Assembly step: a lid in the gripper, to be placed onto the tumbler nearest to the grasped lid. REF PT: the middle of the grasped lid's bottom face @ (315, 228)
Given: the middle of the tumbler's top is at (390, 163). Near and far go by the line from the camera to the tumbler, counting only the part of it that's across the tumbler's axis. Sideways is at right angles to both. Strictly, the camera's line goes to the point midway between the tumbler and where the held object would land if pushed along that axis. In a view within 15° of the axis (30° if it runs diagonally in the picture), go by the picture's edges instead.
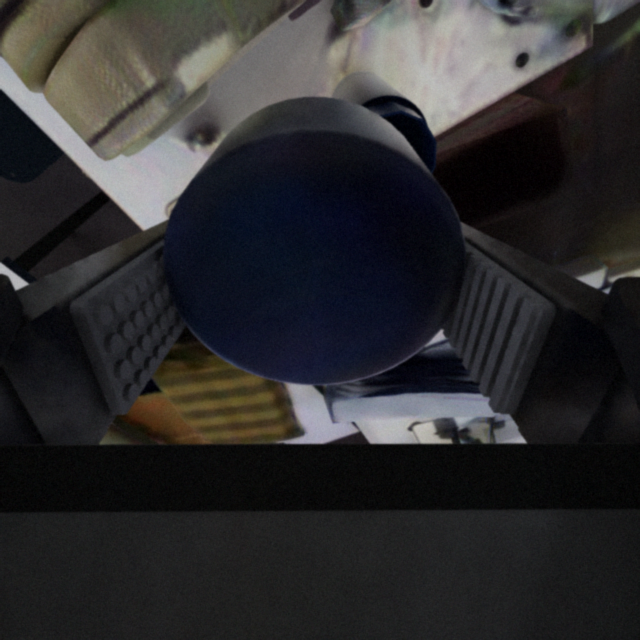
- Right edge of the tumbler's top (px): (436, 143)
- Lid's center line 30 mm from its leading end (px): (315, 289)
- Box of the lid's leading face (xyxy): [201, 96, 429, 312]
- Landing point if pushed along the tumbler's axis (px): (314, 125)
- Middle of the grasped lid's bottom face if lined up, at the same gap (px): (460, 287)
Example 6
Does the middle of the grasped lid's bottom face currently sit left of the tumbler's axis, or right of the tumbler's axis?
Left
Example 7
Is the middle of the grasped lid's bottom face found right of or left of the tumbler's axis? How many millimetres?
Left, 36.3 mm
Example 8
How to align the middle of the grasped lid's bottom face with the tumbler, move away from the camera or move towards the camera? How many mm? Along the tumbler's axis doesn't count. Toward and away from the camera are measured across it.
Away, 40.7 mm
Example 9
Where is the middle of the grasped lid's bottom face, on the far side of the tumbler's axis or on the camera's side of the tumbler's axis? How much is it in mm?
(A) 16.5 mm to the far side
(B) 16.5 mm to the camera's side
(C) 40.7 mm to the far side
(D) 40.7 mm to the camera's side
D
